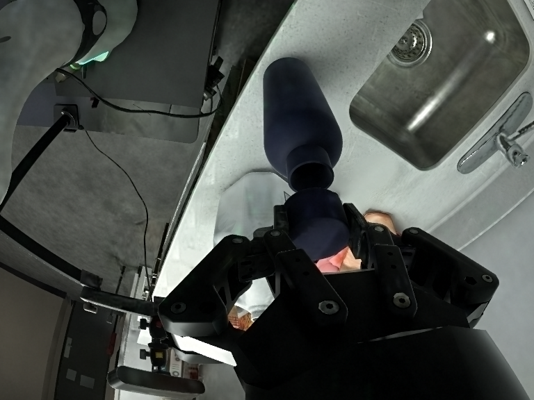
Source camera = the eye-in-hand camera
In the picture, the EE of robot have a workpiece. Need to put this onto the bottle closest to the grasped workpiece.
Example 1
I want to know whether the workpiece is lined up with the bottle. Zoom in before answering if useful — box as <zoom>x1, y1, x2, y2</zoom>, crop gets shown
<zoom>240, 140, 380, 280</zoom>
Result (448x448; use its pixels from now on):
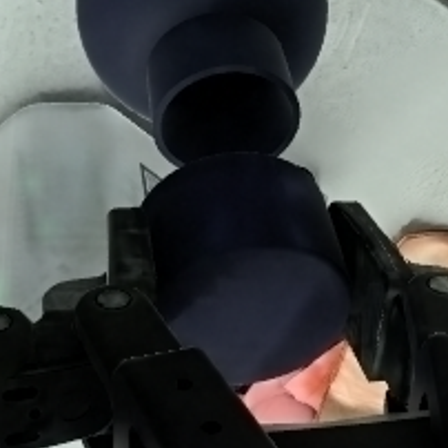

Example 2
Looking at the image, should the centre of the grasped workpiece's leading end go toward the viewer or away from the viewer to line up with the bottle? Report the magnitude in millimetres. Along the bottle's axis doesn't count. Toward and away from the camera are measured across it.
Toward, 0.1 mm

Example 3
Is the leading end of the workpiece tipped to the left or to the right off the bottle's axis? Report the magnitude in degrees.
Left, 1.0 degrees

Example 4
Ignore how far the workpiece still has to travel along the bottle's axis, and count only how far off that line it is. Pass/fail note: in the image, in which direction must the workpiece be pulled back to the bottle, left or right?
Right

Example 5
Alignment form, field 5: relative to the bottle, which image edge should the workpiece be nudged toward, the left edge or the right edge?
Right edge

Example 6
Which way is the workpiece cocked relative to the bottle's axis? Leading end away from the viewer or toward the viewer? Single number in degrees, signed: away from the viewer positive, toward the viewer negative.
5.8

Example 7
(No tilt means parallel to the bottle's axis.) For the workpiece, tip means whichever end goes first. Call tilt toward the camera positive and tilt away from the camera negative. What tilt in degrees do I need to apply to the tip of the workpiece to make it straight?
+5.8°

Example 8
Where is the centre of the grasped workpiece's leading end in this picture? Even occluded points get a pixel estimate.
[230, 226]

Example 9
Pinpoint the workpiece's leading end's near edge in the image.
[215, 151]

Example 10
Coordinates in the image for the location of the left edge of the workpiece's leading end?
[135, 245]

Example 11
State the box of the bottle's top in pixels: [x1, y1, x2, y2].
[152, 65, 300, 177]

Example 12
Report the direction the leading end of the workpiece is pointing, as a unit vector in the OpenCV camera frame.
[-0.01, -0.66, 0.75]

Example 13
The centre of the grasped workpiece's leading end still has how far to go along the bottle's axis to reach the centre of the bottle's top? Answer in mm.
31.3 mm

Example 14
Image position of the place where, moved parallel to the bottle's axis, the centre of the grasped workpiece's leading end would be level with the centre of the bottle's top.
[212, 127]
